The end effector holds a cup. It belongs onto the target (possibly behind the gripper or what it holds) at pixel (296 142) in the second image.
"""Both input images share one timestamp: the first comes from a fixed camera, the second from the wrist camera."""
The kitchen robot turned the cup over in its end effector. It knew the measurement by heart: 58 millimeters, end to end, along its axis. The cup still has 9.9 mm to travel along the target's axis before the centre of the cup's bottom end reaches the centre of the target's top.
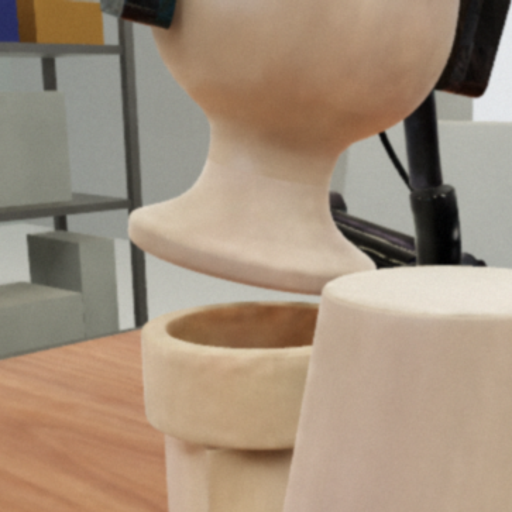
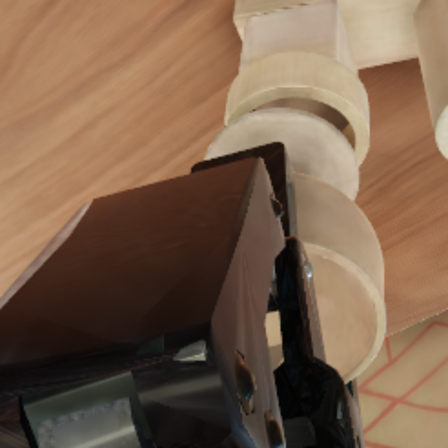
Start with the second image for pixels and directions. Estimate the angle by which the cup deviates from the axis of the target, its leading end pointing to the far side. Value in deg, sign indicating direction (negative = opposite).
13
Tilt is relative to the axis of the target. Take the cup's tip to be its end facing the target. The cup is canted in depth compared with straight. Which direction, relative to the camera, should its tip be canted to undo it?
Toward the camera
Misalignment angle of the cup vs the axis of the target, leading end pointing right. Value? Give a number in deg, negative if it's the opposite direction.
-1
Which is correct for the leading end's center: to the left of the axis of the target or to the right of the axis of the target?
Left
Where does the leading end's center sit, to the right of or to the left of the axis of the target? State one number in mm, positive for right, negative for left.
-3.7
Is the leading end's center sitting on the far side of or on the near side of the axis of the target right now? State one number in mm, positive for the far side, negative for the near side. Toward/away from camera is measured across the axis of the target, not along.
2.1
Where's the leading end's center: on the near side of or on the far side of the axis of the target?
Far side
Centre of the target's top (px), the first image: [263, 324]
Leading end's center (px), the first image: [250, 261]
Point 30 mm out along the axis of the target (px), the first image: [260, 139]
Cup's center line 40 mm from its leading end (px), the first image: [301, 12]
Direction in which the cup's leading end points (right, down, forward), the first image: [-0.22, 0.93, 0.30]
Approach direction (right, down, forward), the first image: [0.01, 0.95, 0.30]
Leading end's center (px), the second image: [280, 173]
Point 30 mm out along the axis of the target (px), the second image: [292, 226]
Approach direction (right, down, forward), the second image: [0.03, -0.71, 0.70]
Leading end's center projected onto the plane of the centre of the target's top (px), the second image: [282, 146]
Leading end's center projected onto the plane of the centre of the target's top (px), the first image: [251, 319]
